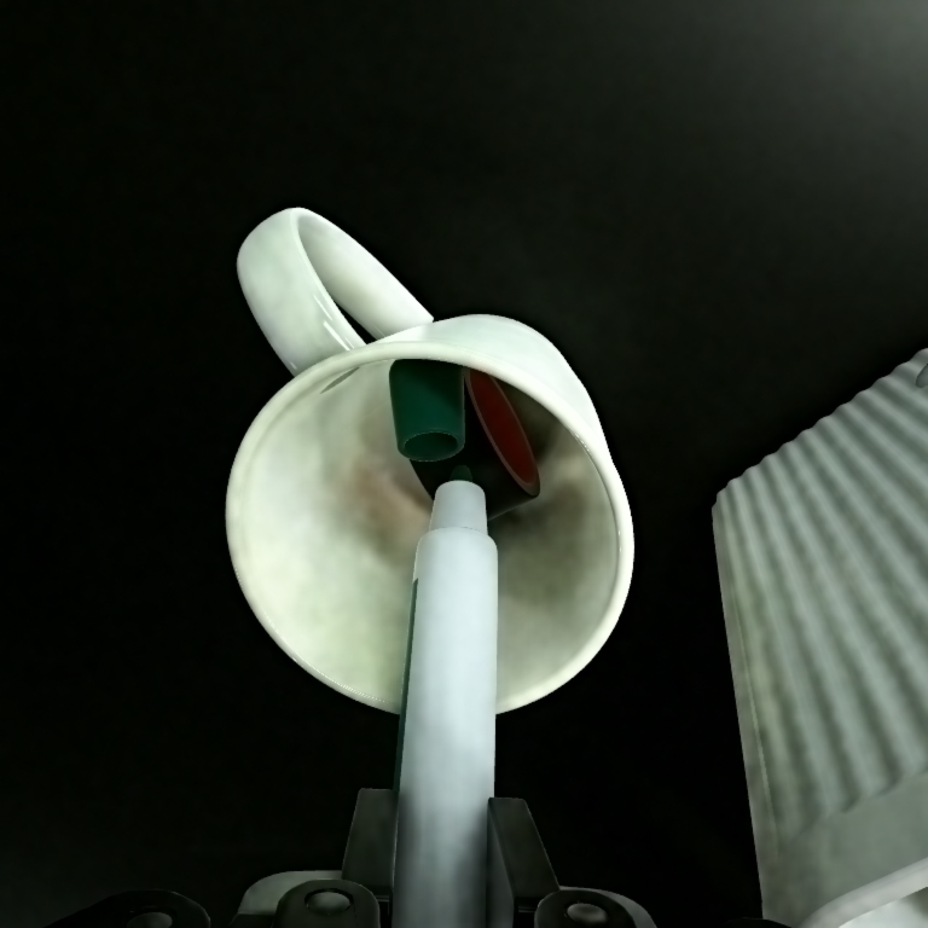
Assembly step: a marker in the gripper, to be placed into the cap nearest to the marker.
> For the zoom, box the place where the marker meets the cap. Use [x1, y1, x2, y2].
[270, 350, 560, 640]
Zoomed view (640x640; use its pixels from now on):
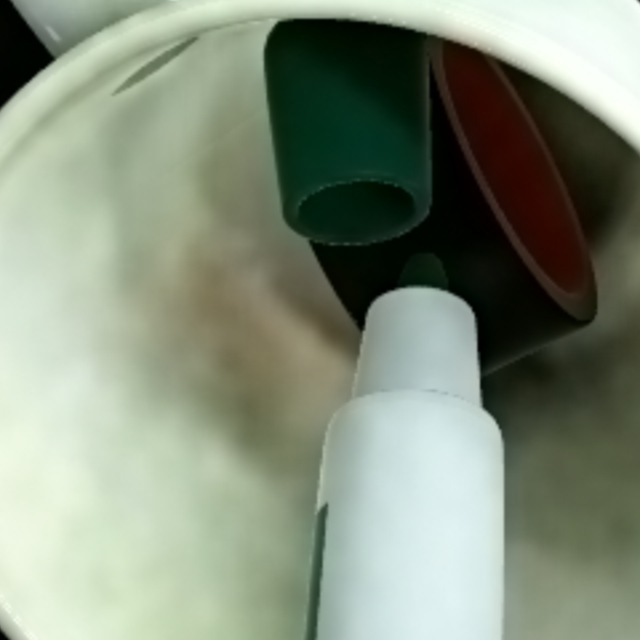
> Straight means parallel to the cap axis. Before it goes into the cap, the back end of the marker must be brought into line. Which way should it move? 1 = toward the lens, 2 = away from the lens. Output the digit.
2
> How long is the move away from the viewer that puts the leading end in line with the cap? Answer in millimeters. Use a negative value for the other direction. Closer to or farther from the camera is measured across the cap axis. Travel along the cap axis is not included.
+6.6
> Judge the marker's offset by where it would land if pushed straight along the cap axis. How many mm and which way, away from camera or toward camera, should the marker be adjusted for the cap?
6.6 mm away from the camera.
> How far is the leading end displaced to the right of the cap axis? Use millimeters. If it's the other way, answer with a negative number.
+7.0
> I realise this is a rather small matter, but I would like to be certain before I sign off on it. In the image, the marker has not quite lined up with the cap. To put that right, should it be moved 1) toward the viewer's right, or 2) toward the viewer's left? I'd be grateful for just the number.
2
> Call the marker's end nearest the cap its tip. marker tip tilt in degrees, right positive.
6
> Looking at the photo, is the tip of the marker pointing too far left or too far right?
It's pointing too far right.
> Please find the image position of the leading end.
[424, 259]
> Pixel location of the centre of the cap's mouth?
[356, 212]
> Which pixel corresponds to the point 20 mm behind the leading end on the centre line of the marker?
[415, 425]
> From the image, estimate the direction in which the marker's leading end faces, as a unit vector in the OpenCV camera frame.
[0.04, -0.80, 0.59]
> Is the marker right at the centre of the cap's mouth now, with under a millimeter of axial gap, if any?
No
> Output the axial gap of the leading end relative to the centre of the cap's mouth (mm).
9.8 mm
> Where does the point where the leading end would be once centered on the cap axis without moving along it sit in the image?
[360, 291]
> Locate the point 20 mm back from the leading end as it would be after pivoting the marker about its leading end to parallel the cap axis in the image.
[435, 438]
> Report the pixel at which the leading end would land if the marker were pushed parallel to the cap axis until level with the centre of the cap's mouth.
[419, 179]
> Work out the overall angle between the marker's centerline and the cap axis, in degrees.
10°
